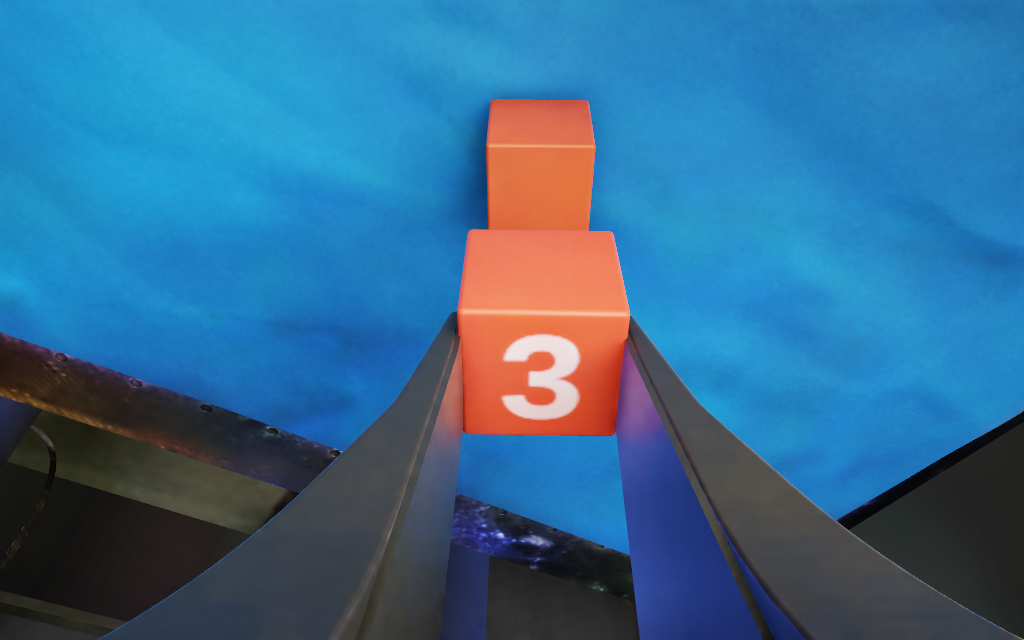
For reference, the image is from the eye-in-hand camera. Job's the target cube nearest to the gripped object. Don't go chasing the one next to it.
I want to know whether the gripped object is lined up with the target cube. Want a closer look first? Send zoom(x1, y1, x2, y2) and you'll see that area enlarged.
zoom(310, 0, 870, 560)
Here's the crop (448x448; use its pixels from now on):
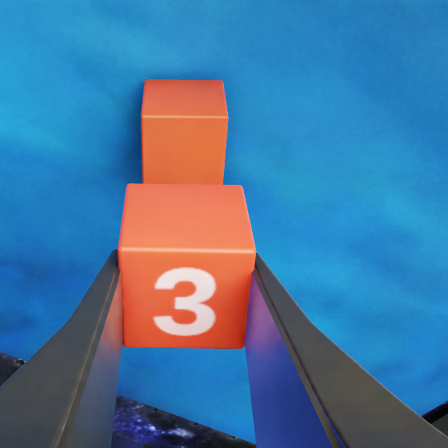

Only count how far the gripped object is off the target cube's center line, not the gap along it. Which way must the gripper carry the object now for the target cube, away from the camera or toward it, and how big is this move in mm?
Away from the camera, 9.2 mm.

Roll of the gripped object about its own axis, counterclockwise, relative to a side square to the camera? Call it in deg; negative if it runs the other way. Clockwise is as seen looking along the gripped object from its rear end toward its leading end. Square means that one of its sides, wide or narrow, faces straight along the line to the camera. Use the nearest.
-3

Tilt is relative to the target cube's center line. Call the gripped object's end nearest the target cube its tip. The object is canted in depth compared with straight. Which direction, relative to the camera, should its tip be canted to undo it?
Toward the camera

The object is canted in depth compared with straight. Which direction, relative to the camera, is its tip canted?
Away from the camera

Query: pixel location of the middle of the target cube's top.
[183, 154]

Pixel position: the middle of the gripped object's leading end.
[182, 231]

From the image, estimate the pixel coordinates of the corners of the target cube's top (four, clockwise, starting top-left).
[140, 115], [229, 116], [222, 190], [142, 189]

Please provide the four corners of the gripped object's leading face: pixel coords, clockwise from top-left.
[126, 182], [243, 183], [233, 276], [129, 274]

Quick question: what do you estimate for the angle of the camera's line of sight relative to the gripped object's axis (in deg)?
33 degrees

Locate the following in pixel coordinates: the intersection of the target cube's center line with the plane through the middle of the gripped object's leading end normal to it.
[185, 257]

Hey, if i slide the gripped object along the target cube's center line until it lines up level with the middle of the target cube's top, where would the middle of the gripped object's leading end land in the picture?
[181, 131]

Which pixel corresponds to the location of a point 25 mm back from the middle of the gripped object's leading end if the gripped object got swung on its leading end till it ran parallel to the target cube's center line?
[183, 297]

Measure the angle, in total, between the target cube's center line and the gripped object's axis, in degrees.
5 degrees
